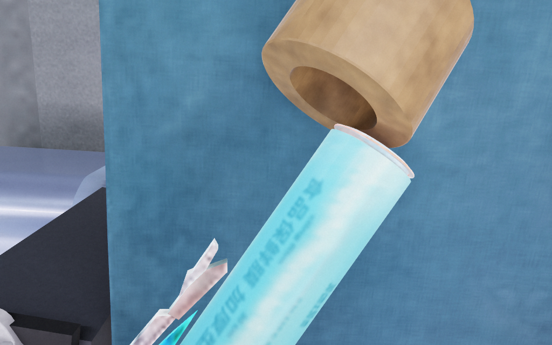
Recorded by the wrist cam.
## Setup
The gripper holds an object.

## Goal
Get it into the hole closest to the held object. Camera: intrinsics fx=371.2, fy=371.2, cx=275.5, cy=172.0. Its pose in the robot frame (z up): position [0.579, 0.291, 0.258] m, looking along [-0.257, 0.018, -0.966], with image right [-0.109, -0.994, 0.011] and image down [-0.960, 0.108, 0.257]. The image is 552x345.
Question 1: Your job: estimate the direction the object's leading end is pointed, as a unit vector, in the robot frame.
[0.73, -0.66, -0.18]
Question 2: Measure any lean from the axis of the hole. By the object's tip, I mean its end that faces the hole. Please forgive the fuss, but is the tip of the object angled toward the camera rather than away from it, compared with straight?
Yes
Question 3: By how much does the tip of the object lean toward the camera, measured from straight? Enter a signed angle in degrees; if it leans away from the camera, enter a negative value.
9°
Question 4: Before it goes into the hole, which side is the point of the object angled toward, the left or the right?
It's angled toward the right.
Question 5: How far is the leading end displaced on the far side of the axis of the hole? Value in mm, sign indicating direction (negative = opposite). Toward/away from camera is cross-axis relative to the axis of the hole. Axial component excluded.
5
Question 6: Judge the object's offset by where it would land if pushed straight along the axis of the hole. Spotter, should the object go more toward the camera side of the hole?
Yes
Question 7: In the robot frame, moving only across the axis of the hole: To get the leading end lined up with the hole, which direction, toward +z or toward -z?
-z
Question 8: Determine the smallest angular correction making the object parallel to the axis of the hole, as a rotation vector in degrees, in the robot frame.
[6, 7, 0]
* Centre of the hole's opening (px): [331, 100]
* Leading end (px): [374, 148]
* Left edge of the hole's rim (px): [289, 74]
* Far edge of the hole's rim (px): [325, 116]
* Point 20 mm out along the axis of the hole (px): [308, 136]
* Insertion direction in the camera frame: [0.54, -0.83, 0.14]
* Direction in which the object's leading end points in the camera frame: [0.58, -0.82, -0.02]
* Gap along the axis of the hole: 7 mm
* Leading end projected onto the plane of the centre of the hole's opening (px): [382, 135]
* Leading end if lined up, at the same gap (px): [323, 113]
